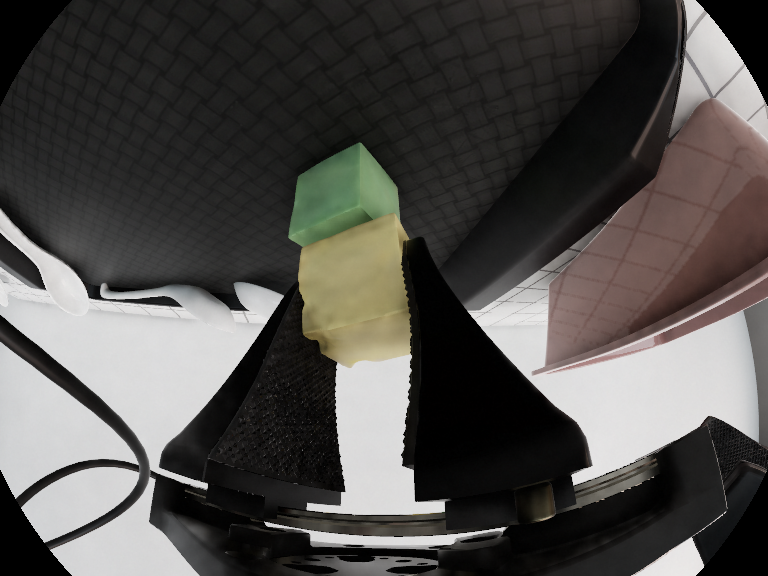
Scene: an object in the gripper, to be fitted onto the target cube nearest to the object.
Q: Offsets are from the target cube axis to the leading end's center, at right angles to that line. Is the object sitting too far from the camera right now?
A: No
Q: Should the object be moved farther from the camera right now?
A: Yes
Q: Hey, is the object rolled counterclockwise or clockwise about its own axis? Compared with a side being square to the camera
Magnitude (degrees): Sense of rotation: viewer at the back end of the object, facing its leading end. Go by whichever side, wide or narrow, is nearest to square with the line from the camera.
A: counterclockwise, 22 degrees
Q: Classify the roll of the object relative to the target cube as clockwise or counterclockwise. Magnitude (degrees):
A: clockwise, 7 degrees
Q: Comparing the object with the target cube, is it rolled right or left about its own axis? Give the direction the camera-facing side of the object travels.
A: right
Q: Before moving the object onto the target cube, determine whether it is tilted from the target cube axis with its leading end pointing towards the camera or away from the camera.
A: away
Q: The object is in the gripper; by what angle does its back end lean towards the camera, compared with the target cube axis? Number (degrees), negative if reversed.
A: 10
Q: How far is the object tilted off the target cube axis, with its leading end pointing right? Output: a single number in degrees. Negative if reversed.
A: -1
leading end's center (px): (366, 256)
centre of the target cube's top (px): (347, 243)
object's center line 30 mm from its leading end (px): (372, 331)
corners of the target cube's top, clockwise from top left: (286, 239), (360, 207), (404, 249), (337, 270)
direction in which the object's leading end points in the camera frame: [-0.09, -0.84, 0.54]
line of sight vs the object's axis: 51 degrees
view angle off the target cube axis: 59 degrees
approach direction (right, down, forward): [-0.05, -0.92, 0.38]
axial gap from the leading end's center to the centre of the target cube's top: 9.6 mm
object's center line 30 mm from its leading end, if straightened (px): (369, 337)
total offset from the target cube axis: 10.1 mm
